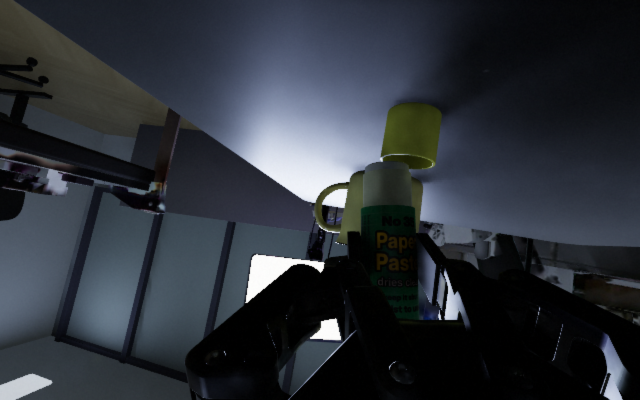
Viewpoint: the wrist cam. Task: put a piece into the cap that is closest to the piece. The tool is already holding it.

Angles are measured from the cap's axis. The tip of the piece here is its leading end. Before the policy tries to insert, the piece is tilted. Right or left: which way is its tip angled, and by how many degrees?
Left, 10 degrees

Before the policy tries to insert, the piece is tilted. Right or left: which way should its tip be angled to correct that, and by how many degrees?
Right, 10 degrees

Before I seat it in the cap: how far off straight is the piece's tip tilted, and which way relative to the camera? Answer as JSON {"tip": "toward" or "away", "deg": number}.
{"tip": "away", "deg": 2}

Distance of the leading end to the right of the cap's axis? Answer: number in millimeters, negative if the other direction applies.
-11

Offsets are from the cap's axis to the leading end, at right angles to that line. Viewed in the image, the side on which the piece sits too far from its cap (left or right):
Left
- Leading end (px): (386, 167)
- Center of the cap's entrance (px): (407, 162)
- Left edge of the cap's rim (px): (382, 159)
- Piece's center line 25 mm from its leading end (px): (387, 209)
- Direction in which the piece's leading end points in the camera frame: [0.02, -0.98, 0.18]
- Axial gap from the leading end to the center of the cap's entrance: 4 mm
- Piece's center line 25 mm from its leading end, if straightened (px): (379, 209)
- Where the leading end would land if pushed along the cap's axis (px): (387, 160)
